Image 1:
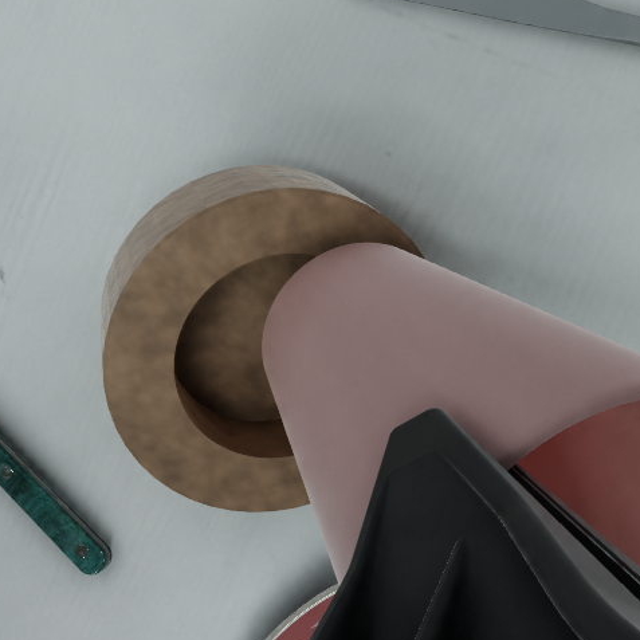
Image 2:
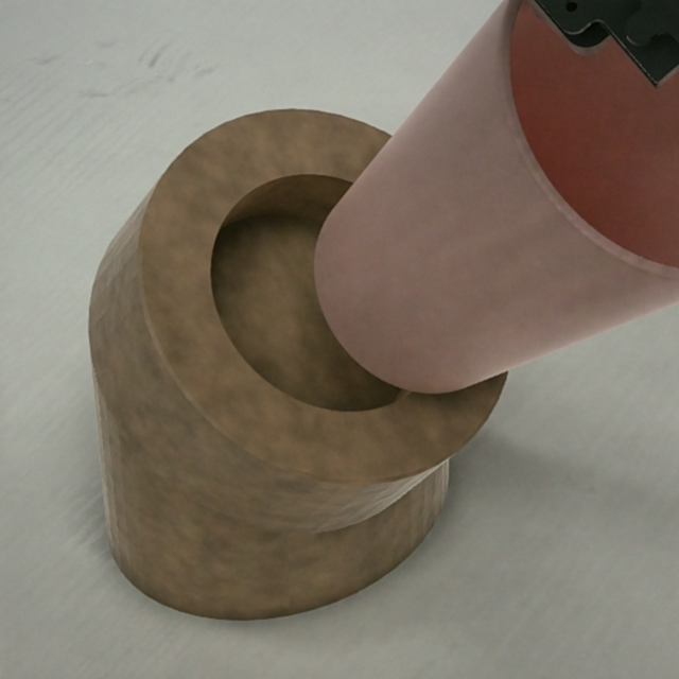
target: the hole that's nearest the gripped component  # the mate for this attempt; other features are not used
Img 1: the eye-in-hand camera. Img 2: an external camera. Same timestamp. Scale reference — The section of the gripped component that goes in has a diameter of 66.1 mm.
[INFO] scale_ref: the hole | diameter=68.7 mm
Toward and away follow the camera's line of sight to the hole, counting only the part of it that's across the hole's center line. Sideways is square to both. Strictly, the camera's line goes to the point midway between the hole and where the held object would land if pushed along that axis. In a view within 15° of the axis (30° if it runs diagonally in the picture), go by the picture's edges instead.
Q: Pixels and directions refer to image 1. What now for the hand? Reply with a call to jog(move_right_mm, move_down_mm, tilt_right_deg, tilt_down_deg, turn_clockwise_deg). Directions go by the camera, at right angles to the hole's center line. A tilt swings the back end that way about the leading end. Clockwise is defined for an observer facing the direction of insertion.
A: jog(-21.1, 7.4, -3, -2, 0)
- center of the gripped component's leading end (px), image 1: (354, 333)
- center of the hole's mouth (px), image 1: (286, 359)
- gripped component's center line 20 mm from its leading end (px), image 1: (379, 359)
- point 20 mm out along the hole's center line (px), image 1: (302, 385)
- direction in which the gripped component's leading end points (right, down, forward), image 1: [-0.40, -0.31, 0.87]
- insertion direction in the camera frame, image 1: [-0.34, -0.27, 0.90]
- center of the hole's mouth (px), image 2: (331, 291)
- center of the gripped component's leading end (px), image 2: (413, 287)
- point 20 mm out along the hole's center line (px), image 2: (361, 261)
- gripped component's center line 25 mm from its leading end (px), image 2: (457, 255)
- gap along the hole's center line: 4.2 mm
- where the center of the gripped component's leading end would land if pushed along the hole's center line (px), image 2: (407, 293)
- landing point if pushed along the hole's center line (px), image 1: (350, 328)
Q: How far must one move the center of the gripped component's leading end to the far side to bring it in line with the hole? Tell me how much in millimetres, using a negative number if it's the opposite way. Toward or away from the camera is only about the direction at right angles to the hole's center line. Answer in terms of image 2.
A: -16.9
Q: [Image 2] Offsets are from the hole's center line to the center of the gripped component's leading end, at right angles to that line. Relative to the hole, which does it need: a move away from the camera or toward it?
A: toward
